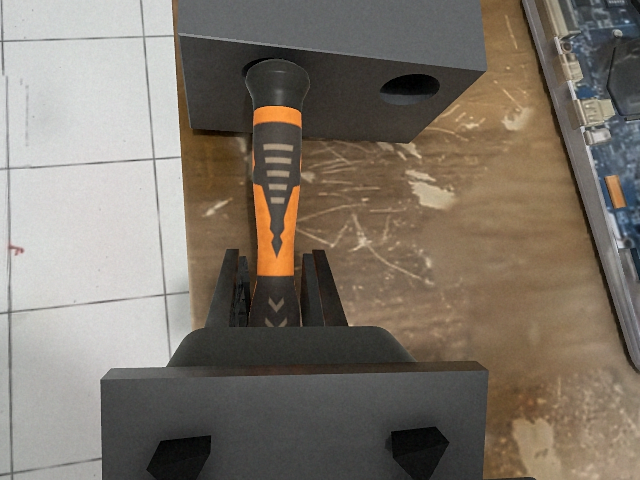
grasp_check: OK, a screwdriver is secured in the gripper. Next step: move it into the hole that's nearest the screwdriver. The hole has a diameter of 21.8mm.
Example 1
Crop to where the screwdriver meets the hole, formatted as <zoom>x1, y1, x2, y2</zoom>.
<zoom>100, 0, 420, 320</zoom>
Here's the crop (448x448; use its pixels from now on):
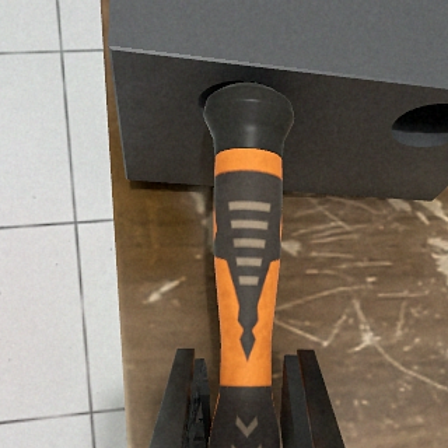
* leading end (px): (249, 88)
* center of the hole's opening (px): (242, 107)
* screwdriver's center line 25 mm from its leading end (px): (248, 197)
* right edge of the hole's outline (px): (287, 108)
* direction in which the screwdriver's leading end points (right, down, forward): [0.01, -1.00, 0.03]
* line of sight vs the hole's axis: 59°
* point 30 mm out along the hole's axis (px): (243, 224)
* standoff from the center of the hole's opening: 0.001 m
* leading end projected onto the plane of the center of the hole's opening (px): (249, 85)

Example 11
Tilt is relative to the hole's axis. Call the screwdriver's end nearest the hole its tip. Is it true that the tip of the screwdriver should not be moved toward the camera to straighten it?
Yes

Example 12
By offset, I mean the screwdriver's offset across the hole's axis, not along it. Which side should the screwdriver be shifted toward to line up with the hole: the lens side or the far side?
the far side

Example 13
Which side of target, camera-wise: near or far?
Near.

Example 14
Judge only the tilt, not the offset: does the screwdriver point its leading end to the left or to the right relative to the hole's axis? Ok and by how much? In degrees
1° right
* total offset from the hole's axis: 0.009 m
